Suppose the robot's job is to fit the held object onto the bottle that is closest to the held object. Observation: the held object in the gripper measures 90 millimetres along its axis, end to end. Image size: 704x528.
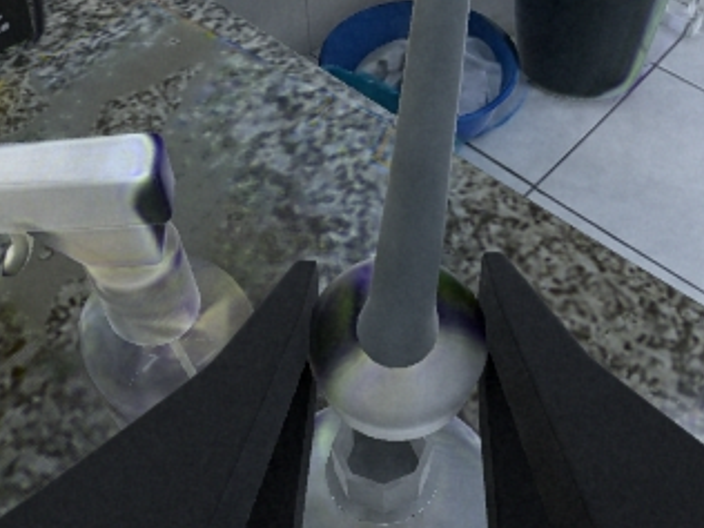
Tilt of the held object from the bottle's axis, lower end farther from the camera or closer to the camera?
farther

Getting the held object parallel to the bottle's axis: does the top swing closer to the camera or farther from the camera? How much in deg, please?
17° farther

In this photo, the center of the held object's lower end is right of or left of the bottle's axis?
right

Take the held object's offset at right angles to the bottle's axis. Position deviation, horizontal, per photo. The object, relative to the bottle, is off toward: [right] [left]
Right

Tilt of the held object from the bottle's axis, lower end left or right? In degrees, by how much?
0°
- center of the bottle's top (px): (382, 444)
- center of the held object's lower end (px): (396, 364)
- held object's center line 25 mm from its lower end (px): (397, 327)
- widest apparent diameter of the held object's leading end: 158 px
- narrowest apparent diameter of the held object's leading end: 149 px
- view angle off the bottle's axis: 22°
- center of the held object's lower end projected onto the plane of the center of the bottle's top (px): (395, 445)
